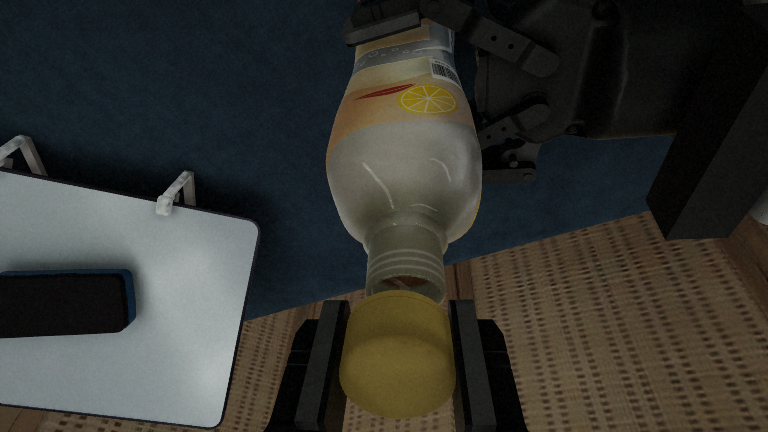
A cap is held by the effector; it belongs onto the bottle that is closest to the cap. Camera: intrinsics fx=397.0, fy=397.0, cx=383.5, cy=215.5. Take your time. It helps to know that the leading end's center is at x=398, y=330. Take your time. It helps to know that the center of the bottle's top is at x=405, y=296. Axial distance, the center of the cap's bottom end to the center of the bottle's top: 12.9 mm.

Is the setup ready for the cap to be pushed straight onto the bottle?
No. Tilt the cap's rear end 19° farther from the camera, pivoting on its leading end. Move the cap 1.8 mm right and 1.8 mm farther from the camera. Then push it straight on.
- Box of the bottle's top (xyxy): [365, 273, 445, 315]
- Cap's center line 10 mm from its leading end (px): x=397, y=356
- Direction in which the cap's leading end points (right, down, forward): [0.06, -0.47, 0.88]
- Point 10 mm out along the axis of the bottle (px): x=405, y=324
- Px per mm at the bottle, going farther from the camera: 1.6
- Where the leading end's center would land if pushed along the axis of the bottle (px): x=399, y=292
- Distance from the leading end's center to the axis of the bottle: 2.6 mm
